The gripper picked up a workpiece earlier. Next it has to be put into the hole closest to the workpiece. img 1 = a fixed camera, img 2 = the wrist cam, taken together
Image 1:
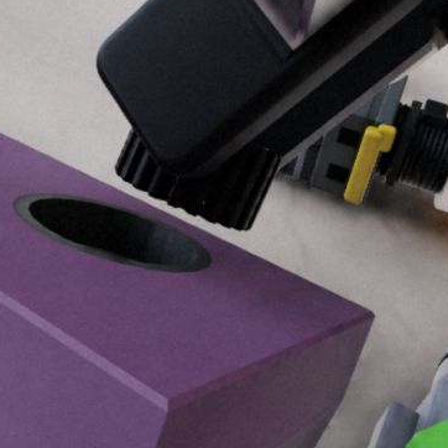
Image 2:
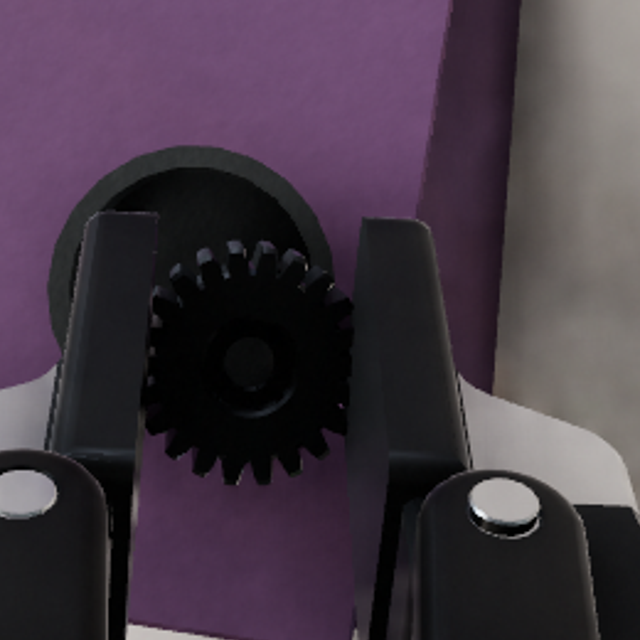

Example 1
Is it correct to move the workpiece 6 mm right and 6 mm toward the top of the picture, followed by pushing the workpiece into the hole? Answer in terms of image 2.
No. That move goes the wrong way. Swing the workpiece's tail end 6° left and 4° toward the top of the picture, pivoting on its leading end. Move the workpiece 6 mm left and 6 mm toward the top of the picture. Then guide it straight in.
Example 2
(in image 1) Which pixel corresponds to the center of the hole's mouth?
(115, 229)
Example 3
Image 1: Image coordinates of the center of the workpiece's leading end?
(182, 200)
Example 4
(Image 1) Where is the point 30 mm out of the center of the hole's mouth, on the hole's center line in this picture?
(179, 23)
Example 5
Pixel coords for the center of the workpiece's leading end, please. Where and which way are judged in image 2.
(246, 351)
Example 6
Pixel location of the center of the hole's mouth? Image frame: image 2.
(191, 288)
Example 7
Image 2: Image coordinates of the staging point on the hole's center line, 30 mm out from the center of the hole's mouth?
(158, 293)
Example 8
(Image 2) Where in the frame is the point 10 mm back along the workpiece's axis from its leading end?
(249, 364)
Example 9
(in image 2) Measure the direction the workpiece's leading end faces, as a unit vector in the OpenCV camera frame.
[-0.11, 0.06, 0.99]
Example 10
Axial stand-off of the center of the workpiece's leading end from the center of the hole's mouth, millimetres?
6 mm
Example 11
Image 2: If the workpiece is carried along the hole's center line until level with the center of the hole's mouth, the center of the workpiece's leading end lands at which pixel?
(250, 348)
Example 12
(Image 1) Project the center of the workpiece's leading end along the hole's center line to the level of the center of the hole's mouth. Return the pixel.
(169, 240)
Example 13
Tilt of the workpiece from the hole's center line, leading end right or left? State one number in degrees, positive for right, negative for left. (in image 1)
-6
